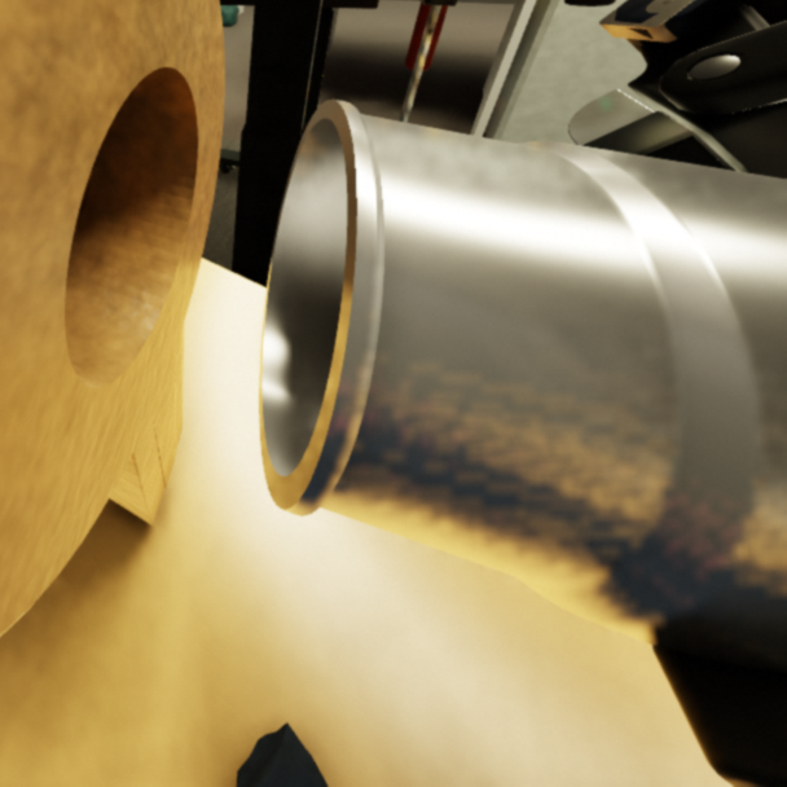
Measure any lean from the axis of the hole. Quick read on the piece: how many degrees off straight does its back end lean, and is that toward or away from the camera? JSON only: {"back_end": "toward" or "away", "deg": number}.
{"back_end": "away", "deg": 10}

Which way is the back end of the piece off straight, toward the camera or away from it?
Away from the camera, by 10°.

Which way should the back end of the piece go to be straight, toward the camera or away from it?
Toward the camera, by 10°.

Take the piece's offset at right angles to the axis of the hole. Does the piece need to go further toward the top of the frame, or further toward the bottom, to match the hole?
Further toward the top

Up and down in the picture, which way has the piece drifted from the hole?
Down

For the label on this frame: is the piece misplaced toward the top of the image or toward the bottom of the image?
Bottom
